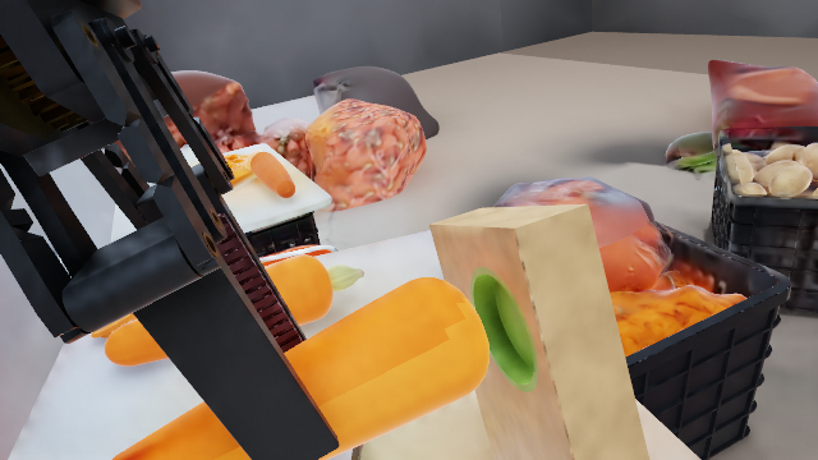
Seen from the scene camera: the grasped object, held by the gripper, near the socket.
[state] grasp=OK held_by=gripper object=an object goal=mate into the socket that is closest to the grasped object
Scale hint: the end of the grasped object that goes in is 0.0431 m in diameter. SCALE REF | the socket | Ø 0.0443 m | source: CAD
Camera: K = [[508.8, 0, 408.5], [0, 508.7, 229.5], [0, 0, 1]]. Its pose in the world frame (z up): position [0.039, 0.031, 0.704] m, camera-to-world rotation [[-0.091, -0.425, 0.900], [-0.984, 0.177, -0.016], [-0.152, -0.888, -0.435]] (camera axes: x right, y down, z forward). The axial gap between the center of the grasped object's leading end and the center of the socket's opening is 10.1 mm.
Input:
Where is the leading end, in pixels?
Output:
(474, 318)
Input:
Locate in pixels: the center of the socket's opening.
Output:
(501, 328)
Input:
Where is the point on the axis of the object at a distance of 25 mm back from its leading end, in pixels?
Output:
(415, 348)
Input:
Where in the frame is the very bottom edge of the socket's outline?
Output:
(523, 384)
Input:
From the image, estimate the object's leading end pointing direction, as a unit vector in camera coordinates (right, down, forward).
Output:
[0.89, -0.41, 0.19]
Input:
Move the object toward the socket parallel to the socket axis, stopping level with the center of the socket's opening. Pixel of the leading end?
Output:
(498, 309)
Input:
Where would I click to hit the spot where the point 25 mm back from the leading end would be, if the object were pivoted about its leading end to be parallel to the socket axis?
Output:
(413, 341)
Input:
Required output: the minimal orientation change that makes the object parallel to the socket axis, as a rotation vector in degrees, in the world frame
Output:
[8, 2, 0]
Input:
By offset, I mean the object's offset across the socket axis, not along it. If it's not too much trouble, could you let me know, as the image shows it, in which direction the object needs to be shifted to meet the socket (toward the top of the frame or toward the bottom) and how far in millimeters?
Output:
Toward the bottom of the frame, 7.2 mm
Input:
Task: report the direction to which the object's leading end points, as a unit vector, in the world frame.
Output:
[0.27, -0.95, 0.15]
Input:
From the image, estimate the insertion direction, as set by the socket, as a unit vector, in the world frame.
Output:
[0.28, -0.96, 0.00]
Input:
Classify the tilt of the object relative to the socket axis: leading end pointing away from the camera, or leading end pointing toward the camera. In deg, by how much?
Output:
5.7 deg toward
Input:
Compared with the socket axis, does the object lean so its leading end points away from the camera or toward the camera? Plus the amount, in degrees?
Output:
5.7 deg toward
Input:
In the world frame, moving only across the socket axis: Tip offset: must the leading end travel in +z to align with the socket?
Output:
No
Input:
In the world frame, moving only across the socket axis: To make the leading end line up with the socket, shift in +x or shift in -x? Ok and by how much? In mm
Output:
0.8 mm -x
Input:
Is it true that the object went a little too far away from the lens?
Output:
No
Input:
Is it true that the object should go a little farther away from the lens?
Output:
Yes
